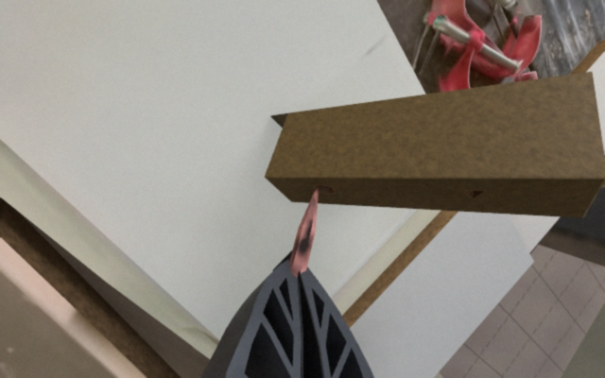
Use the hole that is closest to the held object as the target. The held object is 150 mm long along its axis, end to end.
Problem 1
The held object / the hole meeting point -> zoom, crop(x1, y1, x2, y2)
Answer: crop(270, 150, 370, 250)
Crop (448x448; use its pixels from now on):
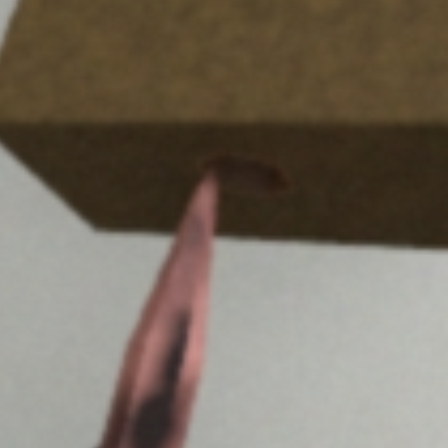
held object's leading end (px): [213, 165]
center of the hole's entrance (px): [245, 175]
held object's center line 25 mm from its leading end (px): [151, 407]
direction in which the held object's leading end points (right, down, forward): [0.24, -0.88, 0.41]
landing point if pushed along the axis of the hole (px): [218, 148]
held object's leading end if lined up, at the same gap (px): [240, 190]
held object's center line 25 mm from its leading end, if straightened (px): [143, 405]

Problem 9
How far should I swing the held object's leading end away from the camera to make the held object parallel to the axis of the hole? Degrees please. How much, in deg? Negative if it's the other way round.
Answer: -1

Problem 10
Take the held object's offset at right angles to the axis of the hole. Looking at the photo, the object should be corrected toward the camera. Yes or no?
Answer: No

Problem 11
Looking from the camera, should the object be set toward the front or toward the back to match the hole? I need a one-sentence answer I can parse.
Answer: It should be set toward the back.

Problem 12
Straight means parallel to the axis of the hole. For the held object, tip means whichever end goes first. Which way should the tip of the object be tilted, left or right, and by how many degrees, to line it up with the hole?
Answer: Right, 2 degrees
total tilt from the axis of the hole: 2°
